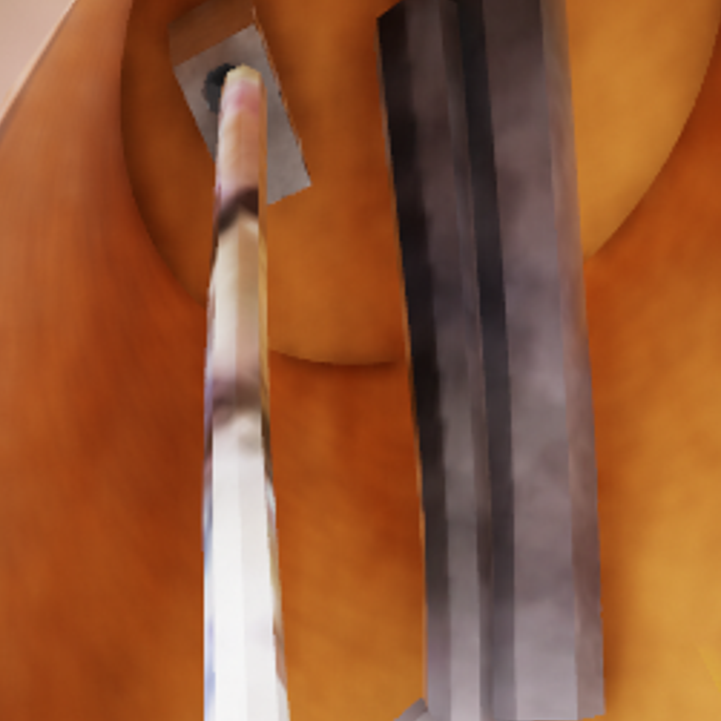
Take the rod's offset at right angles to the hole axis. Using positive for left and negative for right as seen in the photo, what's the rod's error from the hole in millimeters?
-4 mm
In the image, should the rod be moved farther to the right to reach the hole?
No
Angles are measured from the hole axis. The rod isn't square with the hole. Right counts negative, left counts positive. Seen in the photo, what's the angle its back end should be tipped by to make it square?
-5°
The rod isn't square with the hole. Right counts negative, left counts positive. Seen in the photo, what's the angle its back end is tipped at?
5°
